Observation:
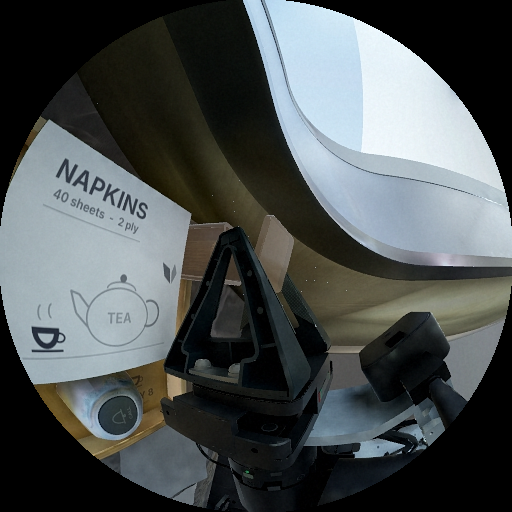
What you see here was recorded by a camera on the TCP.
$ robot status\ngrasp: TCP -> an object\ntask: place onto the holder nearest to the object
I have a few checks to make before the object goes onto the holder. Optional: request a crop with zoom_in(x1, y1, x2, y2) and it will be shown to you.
zoom_in(170, 180, 320, 330)
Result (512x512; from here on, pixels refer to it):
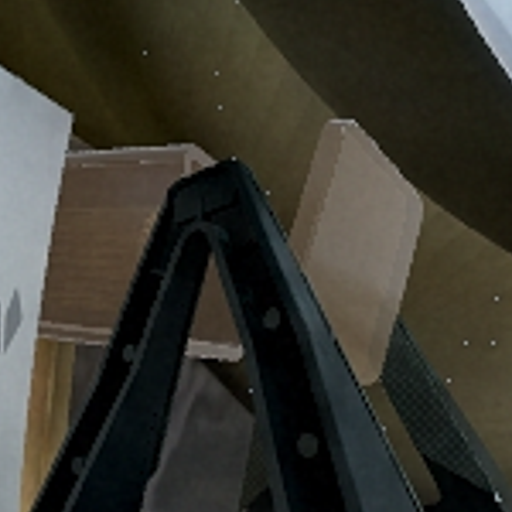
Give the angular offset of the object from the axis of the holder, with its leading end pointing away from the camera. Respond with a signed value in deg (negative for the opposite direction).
15
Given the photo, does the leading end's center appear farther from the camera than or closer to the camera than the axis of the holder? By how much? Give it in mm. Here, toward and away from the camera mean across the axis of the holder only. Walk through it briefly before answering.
Leading end at [347, 264], holder at [218, 262]
Gap along the axis ≈ 29.4 mm
Pushed straight on, it lands at [194, 259]
Its miss has a component of 23.8 px closer to the camera
Scale that way ≈ 2.21 px/mm
Offset = 23.8 / 2.21 = 10.8 mm
So: closer, 10.8 mm
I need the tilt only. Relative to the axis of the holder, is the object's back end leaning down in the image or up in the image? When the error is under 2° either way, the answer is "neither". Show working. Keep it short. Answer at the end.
Leading end at [347, 264]
10 mm back along its center line: [399, 273]
If it were straight, that would be at [404, 266]
The difference has a component of 8.0 px down in the image
At about 5.97 px/mm, that's 8.0 / 5.97 = 1.3 mm
Its back end leans asin(1.3 / 10) = 7° that way, so its leading end points up in the image
So: down
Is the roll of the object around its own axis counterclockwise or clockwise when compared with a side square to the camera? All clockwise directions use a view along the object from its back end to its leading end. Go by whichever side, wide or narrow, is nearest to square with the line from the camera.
clockwise
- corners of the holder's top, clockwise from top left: [187, 136], [261, 200], [244, 362], [158, 350]
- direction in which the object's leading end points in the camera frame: [-0.83, -0.16, 0.53]
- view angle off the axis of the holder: 65°
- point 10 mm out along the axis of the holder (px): [263, 264]
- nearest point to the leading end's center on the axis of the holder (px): [359, 267]
